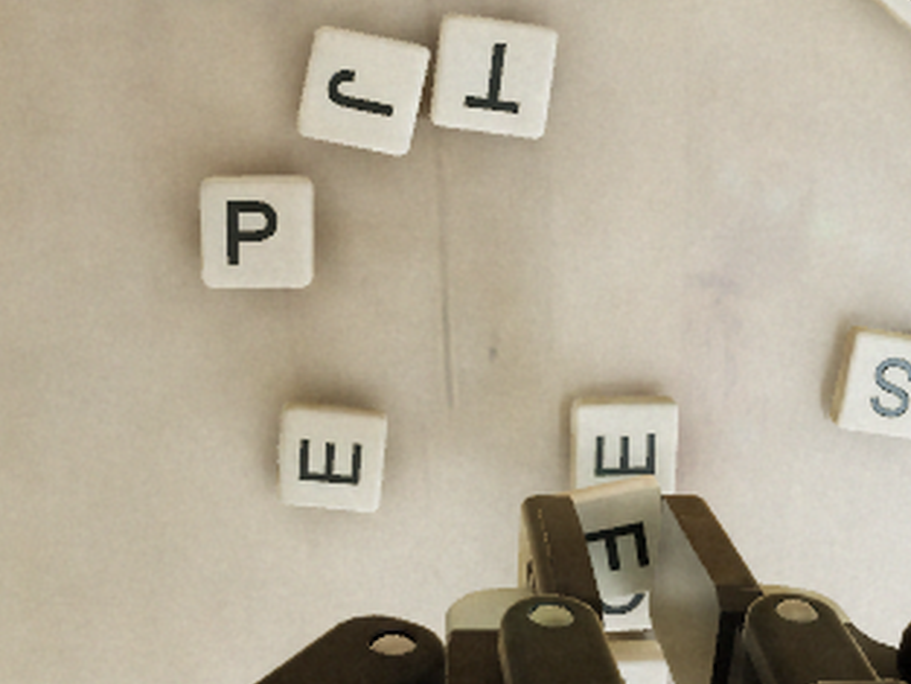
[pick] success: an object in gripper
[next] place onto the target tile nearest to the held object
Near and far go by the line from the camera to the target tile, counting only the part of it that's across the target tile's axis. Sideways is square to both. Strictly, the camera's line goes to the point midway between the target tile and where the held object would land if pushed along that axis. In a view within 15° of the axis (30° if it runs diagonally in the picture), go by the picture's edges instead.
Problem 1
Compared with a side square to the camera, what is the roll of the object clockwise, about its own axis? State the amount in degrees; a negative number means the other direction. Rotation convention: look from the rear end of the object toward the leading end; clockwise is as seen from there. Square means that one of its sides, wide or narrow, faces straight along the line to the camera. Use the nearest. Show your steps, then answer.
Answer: Across its leading end, its midline runs from (545, 548) to (663, 524)
Square to the camera, that would run from (546, 553) to (662, 519)
So it's rolled about 6° clockwise
Answer: 6
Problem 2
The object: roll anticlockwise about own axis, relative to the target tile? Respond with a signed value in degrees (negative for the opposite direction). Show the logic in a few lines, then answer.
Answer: Across its leading end, its midline runs from (545, 548) to (663, 524)
Matched to the target tile, that would run from (544, 538) to (663, 534)
So it's rolled about 11° anticlockwise
Answer: 11
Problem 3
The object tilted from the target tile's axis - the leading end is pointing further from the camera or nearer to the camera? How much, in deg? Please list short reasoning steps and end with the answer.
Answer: If it were straight, the object would be seen about 26° from end-on
It's seen about 32° from end-on
Its rear end leans 32 - 26 = 6° further from the camera, so its leading end points nearer to the camera
Answer: nearer, 6°
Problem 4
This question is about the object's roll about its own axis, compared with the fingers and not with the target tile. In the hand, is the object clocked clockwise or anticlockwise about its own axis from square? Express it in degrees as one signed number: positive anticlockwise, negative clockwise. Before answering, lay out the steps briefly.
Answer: Across its leading end, its midline runs from (545, 548) to (663, 524)
Square in the fingers, that would run from (544, 536) to (663, 536)
So it's rolled about 14° anticlockwise
Answer: 14
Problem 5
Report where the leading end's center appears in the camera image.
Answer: (604, 536)
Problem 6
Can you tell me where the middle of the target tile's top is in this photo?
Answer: (626, 453)
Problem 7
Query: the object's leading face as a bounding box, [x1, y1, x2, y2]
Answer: [534, 471, 670, 598]
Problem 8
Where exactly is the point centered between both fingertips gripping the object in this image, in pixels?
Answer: (607, 551)
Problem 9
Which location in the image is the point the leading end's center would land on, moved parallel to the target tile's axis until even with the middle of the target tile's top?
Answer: (582, 467)
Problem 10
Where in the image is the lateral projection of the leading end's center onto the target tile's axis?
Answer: (655, 520)
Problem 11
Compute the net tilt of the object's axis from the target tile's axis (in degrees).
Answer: 5°
